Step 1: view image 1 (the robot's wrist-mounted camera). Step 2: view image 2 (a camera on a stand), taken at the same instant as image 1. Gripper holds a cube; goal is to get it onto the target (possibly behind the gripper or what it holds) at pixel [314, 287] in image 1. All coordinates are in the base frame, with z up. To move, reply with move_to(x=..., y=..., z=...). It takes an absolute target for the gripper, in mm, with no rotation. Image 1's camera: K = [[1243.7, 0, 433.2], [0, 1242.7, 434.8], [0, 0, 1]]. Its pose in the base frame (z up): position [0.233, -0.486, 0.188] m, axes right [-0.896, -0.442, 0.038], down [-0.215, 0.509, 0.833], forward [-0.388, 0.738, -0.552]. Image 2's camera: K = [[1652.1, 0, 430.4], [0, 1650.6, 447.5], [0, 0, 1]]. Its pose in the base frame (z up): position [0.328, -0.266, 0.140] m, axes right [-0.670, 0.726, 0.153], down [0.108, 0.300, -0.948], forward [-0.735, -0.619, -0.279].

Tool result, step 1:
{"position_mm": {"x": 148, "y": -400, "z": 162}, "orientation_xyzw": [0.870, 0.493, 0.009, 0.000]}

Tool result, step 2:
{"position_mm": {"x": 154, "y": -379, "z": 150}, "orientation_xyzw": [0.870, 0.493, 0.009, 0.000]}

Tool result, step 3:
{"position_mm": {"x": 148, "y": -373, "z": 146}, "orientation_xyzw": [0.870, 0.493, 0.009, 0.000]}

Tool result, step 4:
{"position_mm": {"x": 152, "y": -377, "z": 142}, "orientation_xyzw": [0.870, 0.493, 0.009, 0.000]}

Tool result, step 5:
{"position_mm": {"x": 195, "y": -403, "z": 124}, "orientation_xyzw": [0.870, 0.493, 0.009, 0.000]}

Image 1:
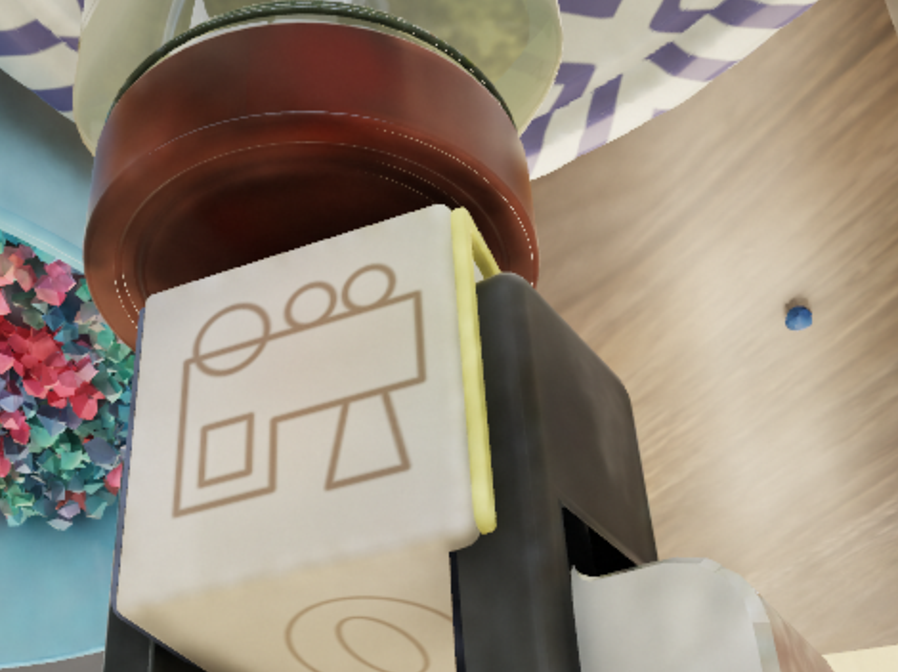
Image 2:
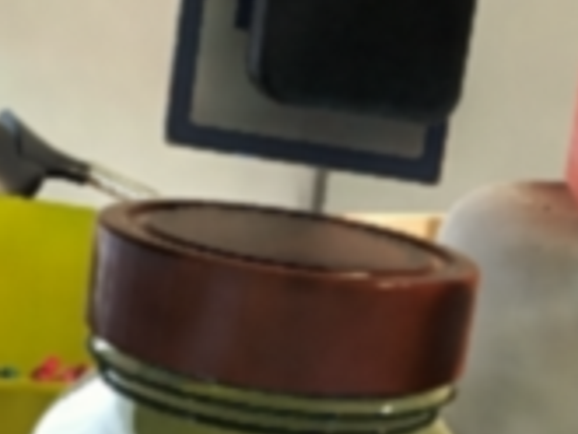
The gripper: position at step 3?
{"x": 148, "y": -373, "z": 146}

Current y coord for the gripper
-403 mm

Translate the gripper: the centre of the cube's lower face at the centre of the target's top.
move_to(x=199, y=-399, z=115)
